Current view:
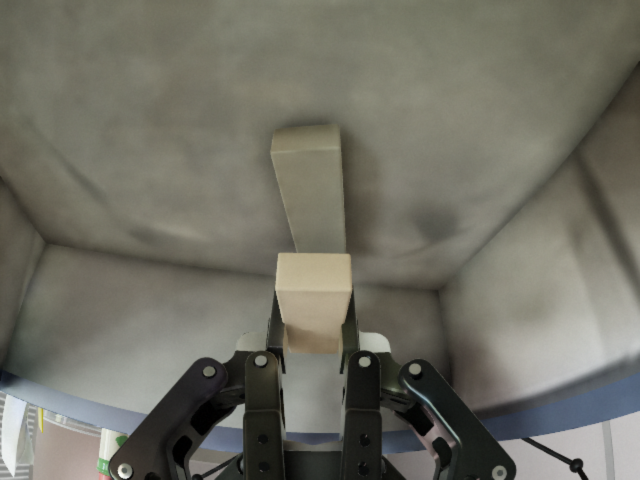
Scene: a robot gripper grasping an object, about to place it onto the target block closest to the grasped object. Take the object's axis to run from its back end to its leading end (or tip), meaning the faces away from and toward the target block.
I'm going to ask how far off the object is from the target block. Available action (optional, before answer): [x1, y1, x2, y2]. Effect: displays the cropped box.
[130, 50, 400, 320]
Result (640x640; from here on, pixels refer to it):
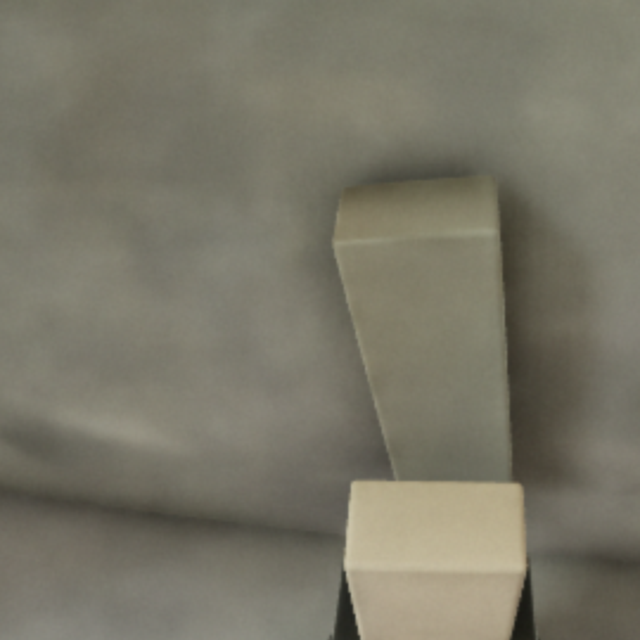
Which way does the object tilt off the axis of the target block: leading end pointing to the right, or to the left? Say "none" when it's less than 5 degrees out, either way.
none
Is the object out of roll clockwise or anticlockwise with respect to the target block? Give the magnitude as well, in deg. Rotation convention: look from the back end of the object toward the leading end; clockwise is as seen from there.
clockwise, 6 degrees
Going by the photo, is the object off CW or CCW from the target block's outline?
It's off 6° CW.
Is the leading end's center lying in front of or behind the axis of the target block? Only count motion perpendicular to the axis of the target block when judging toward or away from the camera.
behind
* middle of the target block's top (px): x=439, y=395
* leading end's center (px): x=436, y=590
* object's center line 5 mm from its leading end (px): x=435, y=615
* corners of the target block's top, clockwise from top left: x=328, y=240, x=502, y=228, x=514, y=499, x=399, y=503
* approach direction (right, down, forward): [0.01, -0.82, 0.57]
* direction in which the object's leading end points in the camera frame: [0.01, -0.81, 0.58]
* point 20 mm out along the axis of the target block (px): x=437, y=489
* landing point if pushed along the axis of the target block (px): x=438, y=463
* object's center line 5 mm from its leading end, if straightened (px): x=435, y=615
